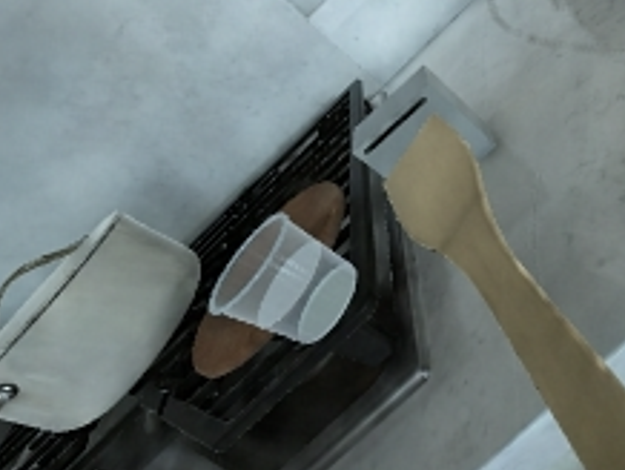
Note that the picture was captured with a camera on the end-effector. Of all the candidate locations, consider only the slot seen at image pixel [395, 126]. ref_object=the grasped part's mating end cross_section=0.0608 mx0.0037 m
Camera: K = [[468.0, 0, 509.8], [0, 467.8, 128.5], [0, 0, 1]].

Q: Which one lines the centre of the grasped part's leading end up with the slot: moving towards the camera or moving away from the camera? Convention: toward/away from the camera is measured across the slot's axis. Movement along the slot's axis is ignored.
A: away
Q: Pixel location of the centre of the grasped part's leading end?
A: [408, 148]
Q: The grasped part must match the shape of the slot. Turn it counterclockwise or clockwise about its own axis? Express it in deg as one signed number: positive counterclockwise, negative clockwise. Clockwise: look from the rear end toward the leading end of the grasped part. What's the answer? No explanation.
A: -9
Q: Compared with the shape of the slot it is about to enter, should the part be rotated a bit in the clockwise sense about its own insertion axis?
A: Yes
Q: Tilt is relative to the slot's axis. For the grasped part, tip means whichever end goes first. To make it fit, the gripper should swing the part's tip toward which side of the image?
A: Right
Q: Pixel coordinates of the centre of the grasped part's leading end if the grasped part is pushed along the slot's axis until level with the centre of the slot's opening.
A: [403, 101]
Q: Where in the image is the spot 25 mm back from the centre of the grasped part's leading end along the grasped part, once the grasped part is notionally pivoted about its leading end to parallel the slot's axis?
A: [411, 167]
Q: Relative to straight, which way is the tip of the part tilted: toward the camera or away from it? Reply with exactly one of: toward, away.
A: away
